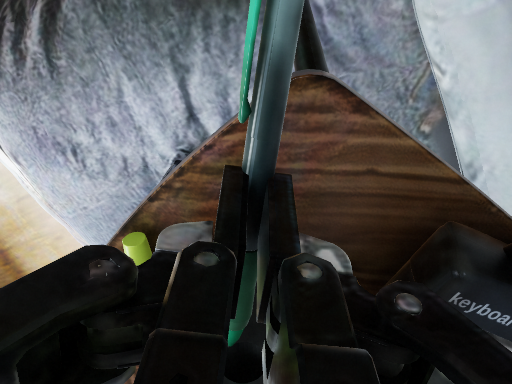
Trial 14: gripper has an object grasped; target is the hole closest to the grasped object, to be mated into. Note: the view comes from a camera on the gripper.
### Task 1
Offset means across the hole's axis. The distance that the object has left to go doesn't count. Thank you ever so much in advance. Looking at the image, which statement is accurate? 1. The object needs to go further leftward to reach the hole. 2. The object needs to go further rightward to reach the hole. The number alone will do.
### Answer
2

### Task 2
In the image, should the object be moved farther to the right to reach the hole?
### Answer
Yes

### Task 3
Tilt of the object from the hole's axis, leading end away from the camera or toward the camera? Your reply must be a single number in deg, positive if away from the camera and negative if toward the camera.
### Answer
-1

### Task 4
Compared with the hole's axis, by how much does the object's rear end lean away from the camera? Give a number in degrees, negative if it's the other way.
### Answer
1
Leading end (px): (230, 344)
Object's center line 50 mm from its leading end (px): (248, 231)
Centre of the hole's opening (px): (243, 361)
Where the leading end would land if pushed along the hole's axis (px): (230, 348)
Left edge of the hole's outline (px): (219, 364)

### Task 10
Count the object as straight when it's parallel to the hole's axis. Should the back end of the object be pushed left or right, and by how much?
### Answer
Left, 9°

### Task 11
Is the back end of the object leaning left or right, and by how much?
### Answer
Right, 9°

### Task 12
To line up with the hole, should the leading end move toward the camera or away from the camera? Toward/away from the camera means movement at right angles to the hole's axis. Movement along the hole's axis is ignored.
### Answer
Toward

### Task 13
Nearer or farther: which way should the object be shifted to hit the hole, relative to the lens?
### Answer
Nearer
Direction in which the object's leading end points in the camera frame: [-0.14, 0.85, 0.51]
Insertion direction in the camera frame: [0.02, 0.84, 0.55]
